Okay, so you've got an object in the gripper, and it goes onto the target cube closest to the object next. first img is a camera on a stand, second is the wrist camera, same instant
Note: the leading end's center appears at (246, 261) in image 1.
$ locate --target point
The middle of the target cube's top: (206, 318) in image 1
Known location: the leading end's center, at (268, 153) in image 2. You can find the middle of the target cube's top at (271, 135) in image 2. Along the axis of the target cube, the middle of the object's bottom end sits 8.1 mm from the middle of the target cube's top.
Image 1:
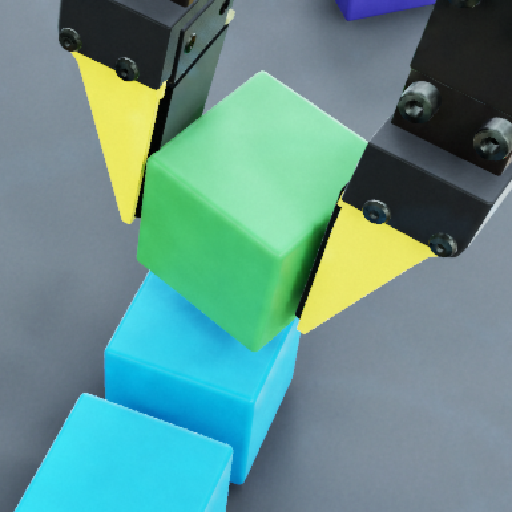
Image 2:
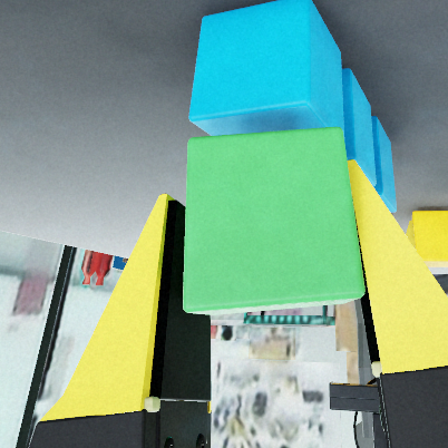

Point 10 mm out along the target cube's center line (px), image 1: (209, 285)
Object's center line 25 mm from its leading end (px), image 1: (266, 176)
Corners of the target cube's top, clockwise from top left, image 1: (163, 240), (310, 286), (254, 404), (101, 351)
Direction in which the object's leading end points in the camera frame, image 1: [0.05, 0.52, 0.86]
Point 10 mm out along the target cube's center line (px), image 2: (269, 175)
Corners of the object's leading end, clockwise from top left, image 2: (186, 135), (343, 124), (331, 167), (210, 177)
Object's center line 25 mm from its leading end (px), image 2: (275, 279)
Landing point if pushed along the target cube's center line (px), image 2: (270, 119)
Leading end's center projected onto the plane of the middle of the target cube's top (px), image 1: (243, 289)
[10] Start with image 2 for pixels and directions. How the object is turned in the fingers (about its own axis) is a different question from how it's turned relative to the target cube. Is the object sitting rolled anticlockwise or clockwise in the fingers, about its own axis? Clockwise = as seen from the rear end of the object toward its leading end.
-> Clockwise
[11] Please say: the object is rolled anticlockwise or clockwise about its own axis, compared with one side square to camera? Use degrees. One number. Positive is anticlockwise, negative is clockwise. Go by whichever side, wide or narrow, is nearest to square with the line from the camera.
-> 1
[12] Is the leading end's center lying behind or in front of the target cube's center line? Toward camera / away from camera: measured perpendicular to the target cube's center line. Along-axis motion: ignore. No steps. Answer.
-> In front
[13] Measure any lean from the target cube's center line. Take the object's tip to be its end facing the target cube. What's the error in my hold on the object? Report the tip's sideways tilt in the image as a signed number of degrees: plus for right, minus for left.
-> -5°
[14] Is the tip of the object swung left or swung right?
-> It's swung left.
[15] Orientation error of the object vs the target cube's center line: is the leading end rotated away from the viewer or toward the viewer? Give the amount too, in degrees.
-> Toward, 1°
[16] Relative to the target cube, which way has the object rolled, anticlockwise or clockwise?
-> Clockwise
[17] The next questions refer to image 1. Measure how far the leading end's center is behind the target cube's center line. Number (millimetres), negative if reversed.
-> 8.0
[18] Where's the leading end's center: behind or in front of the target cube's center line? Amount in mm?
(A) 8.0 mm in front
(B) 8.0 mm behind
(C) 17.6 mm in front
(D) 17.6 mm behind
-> B
